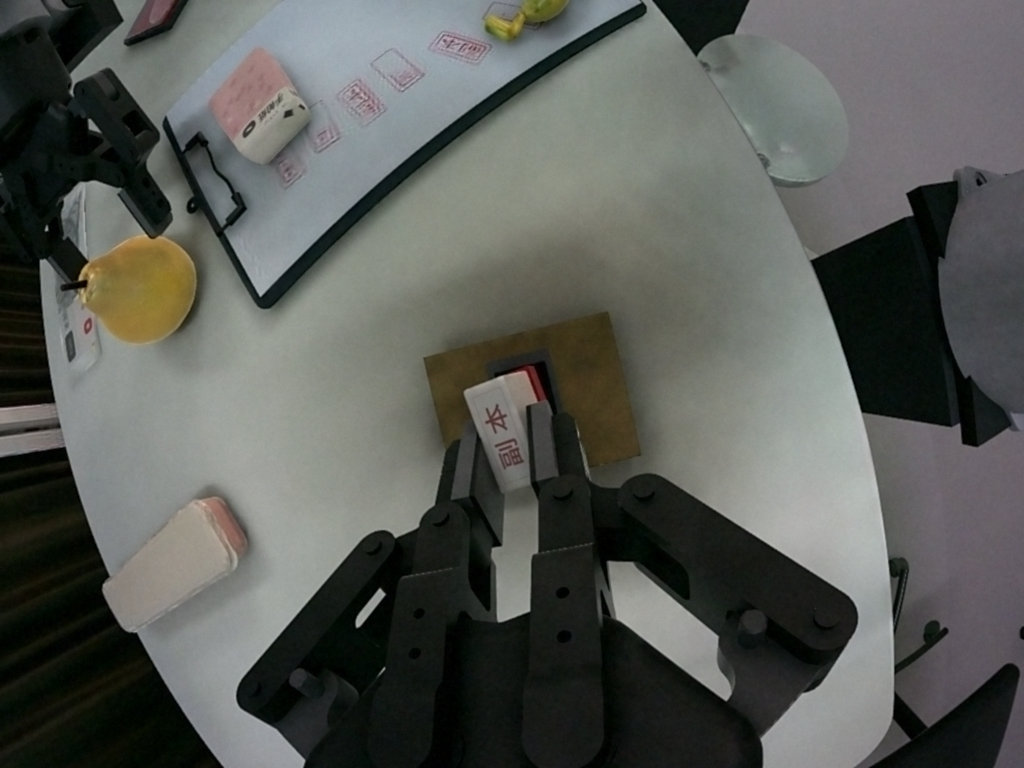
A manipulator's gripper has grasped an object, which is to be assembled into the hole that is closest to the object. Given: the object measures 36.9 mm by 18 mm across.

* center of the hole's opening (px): (530, 413)
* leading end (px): (529, 413)
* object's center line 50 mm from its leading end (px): (510, 429)
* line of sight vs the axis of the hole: 7.2 degrees
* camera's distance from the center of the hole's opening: 20.2 cm
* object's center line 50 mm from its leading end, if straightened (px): (516, 428)
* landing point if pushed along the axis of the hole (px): (530, 412)
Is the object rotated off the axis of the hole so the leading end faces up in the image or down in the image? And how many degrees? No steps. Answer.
up, 0.4 degrees
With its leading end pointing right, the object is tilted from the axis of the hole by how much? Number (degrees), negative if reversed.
2.1
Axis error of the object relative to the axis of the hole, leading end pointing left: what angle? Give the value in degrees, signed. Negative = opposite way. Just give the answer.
-2.1
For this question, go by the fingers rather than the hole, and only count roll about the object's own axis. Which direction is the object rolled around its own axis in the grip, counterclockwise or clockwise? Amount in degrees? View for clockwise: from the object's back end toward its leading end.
counterclockwise, 5.3 degrees
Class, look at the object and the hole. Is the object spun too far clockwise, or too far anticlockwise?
anticlockwise
